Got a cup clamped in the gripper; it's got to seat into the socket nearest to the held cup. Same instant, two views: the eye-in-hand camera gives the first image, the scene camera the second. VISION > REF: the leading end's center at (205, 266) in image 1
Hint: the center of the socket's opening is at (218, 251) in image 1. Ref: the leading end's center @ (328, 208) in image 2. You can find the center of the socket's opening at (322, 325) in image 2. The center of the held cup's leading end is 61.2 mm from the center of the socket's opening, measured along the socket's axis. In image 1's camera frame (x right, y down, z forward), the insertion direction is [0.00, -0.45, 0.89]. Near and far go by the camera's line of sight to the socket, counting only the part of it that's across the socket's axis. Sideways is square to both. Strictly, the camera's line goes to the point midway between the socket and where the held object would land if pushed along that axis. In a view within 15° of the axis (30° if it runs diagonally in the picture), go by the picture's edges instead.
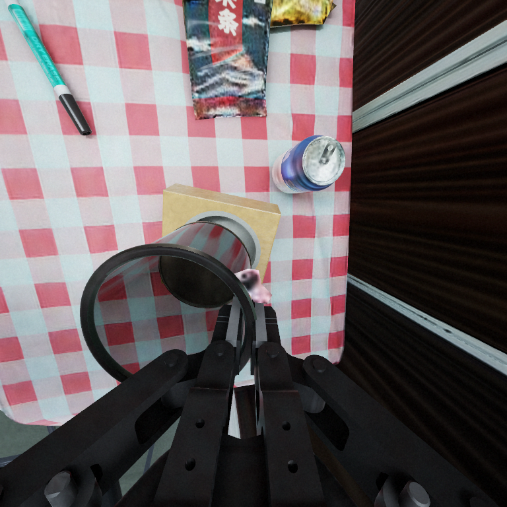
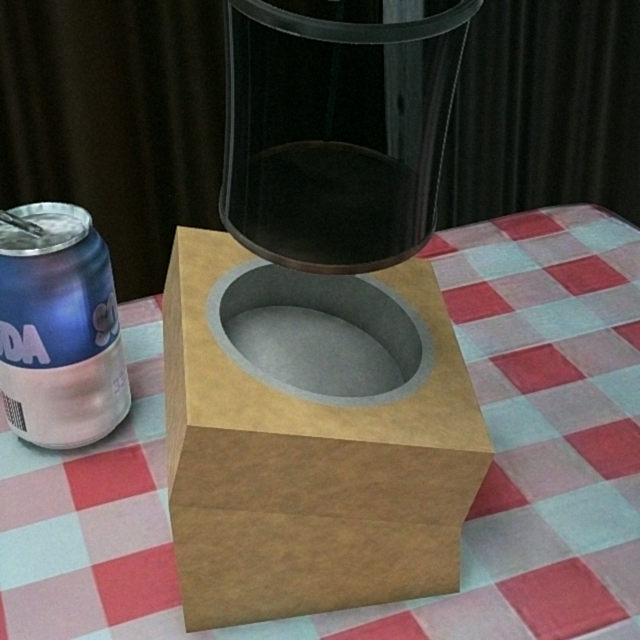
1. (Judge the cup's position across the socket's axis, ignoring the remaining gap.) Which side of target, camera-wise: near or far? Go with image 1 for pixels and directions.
Near.

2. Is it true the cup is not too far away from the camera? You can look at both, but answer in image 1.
Yes

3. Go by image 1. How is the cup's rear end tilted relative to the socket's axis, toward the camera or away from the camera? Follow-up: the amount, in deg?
toward, 10°

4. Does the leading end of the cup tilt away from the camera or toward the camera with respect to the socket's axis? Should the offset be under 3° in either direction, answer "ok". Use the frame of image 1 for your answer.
away

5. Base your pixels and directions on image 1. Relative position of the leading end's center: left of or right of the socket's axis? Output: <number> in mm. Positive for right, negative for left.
-7.7
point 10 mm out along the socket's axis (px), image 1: (217, 255)
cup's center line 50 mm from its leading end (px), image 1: (191, 290)
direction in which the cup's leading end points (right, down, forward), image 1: [0.00, -0.28, 0.96]
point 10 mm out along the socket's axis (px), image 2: (328, 307)
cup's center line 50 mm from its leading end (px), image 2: (338, 93)
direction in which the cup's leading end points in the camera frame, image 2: [-0.07, 0.76, 0.65]
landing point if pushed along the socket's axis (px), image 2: (292, 330)
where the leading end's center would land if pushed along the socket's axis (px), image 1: (215, 240)

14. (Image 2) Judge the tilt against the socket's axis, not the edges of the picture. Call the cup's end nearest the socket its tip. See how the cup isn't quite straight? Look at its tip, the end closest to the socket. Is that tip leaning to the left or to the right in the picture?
Right

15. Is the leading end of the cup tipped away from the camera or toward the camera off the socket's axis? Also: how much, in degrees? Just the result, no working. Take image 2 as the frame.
away, 5°
